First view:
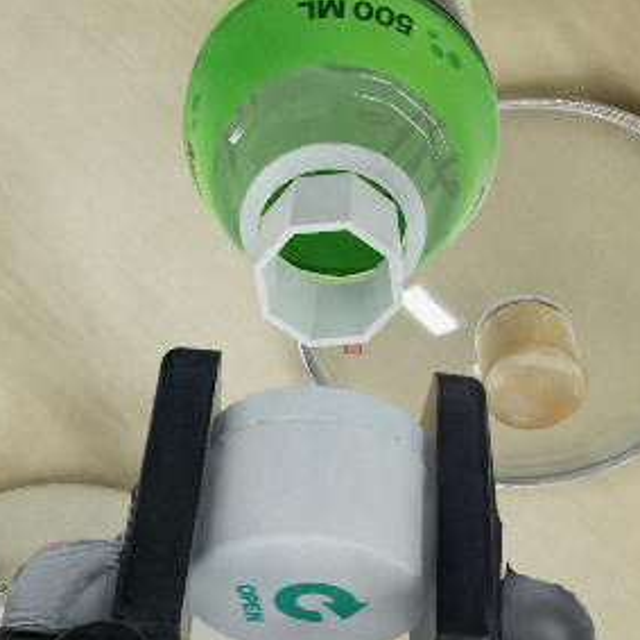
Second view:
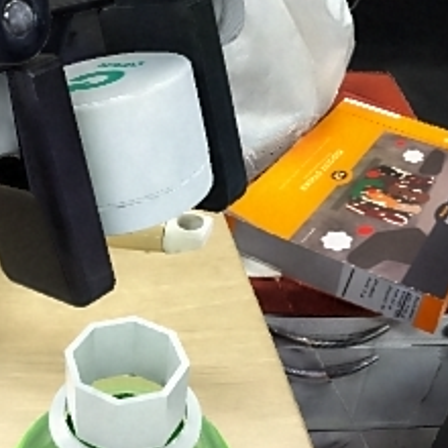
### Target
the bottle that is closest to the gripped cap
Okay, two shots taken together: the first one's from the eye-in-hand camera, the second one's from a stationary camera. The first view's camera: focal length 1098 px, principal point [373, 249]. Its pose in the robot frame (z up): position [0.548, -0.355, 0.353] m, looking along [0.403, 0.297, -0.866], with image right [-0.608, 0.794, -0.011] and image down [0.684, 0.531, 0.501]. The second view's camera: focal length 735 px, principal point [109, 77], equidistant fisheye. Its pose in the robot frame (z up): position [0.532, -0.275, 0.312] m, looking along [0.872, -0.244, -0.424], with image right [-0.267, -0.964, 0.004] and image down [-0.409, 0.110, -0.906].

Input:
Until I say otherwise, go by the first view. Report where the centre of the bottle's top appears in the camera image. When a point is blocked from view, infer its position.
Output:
[328, 286]
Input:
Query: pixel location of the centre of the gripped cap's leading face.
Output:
[318, 452]
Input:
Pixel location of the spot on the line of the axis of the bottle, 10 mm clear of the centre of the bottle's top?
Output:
[325, 321]
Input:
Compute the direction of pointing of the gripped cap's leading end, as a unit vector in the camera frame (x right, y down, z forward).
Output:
[0.04, -0.72, 0.69]
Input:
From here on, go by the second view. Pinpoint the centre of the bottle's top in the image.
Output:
[126, 358]
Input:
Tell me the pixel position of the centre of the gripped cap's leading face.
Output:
[124, 195]
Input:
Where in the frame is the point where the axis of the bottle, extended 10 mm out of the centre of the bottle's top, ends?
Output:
[127, 322]
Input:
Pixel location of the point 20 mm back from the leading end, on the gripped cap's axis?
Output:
[99, 80]
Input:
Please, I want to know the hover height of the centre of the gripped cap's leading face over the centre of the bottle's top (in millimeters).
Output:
39.1 mm
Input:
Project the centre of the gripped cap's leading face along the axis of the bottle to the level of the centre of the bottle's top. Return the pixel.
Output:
[121, 357]
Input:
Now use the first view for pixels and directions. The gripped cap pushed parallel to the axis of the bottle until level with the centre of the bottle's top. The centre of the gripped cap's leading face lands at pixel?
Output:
[331, 291]
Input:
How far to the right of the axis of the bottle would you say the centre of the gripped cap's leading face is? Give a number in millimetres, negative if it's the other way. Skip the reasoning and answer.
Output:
+0.5
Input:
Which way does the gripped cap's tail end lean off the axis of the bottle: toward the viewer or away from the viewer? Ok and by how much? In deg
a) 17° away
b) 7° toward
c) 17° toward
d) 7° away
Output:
a
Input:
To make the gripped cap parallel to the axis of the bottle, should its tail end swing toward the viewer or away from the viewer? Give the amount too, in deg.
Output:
Toward, 17°
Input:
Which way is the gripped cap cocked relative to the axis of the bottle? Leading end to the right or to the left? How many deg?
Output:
0°
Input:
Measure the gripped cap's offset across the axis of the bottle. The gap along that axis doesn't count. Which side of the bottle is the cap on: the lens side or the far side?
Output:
the far side
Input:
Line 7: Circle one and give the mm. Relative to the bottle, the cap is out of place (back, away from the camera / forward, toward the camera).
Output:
Back, away from the camera, 0.7 mm
